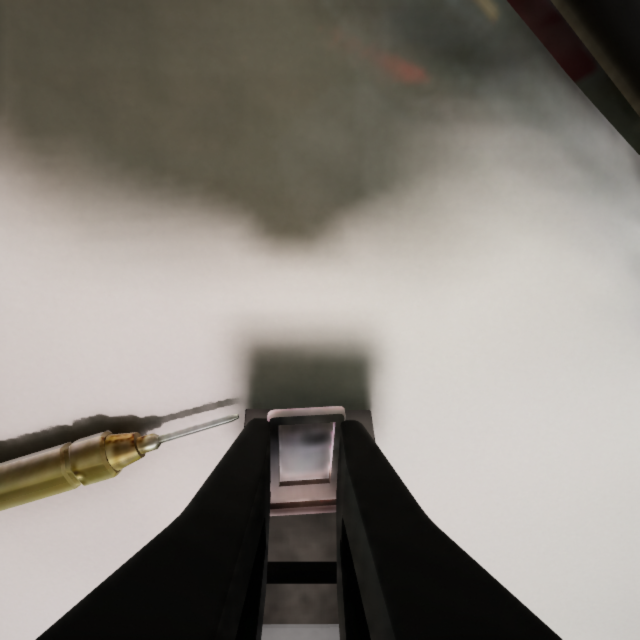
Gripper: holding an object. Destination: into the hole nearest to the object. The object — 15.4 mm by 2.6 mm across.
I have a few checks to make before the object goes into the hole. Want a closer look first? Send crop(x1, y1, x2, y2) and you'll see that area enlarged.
crop(150, 360, 430, 640)
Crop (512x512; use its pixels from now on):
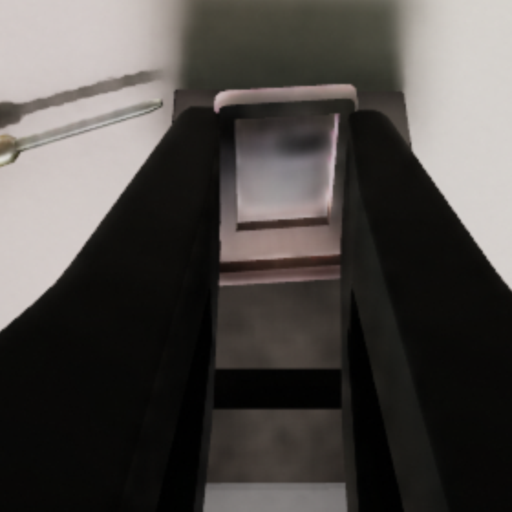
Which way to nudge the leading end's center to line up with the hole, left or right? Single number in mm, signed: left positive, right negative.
-2.0
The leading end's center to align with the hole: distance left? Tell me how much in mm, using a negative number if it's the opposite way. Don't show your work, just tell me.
-2.0
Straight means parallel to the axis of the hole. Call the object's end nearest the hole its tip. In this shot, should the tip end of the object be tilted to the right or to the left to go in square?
It should be tilted to the left.
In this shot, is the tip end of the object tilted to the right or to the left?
It's tilted to the right.
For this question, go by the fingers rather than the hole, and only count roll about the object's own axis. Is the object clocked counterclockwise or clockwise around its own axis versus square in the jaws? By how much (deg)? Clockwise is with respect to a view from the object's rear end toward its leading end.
counterclockwise, 3.7 deg
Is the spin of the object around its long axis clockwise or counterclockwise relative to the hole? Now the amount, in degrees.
counterclockwise, 2.2 deg
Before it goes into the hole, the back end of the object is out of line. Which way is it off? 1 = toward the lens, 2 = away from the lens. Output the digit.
1
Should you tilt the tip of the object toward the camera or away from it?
toward
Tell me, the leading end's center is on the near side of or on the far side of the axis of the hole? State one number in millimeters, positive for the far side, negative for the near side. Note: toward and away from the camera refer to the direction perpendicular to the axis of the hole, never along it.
-3.0
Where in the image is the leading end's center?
(280, 272)
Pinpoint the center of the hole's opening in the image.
(296, 388)
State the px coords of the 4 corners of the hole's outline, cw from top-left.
(207, 368), (383, 368), (387, 408), (205, 409)
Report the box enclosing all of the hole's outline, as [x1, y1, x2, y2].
[205, 368, 387, 409]
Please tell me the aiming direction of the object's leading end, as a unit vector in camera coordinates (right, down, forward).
[0.02, 0.83, 0.55]
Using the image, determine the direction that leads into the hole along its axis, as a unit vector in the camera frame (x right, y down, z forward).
[-0.04, 0.85, 0.53]
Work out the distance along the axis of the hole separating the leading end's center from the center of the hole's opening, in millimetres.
19.0 mm
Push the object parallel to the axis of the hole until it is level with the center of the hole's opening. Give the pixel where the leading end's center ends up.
(275, 412)
